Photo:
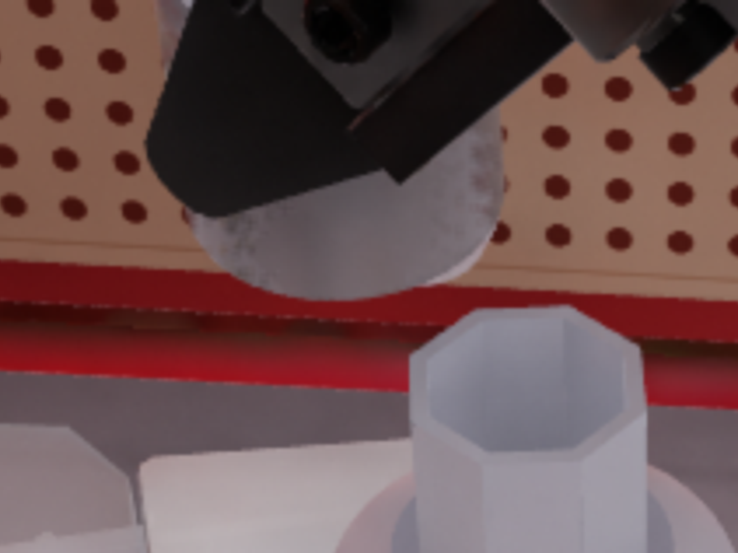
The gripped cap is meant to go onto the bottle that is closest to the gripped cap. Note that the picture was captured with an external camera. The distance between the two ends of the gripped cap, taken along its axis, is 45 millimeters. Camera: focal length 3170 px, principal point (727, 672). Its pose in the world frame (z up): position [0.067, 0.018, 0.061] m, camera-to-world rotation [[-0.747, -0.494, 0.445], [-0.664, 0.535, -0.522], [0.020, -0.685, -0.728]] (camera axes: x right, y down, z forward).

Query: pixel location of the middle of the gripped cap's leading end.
(347, 204)

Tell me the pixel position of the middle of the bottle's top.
(527, 383)

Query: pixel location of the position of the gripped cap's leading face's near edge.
(350, 306)

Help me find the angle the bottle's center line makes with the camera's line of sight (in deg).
48

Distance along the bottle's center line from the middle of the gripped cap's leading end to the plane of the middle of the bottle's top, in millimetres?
13 mm

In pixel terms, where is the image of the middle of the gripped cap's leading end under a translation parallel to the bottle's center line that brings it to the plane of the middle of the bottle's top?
(358, 332)

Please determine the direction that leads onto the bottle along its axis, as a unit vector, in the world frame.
[0.00, 0.00, -1.00]

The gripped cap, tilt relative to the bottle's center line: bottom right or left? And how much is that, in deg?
1 degree right

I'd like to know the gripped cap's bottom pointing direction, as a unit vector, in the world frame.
[-0.02, -0.01, -1.00]

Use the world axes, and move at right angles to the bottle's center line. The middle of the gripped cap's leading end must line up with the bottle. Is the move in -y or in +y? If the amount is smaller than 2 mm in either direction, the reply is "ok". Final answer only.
-y

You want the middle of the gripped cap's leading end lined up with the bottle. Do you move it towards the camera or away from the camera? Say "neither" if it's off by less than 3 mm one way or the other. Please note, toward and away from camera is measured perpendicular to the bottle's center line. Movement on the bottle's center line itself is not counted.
Towards

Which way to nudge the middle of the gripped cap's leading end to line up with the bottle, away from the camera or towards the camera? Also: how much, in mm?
7 mm towards

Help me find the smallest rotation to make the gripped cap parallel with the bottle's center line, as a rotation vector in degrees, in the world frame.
[1, -1, 0]
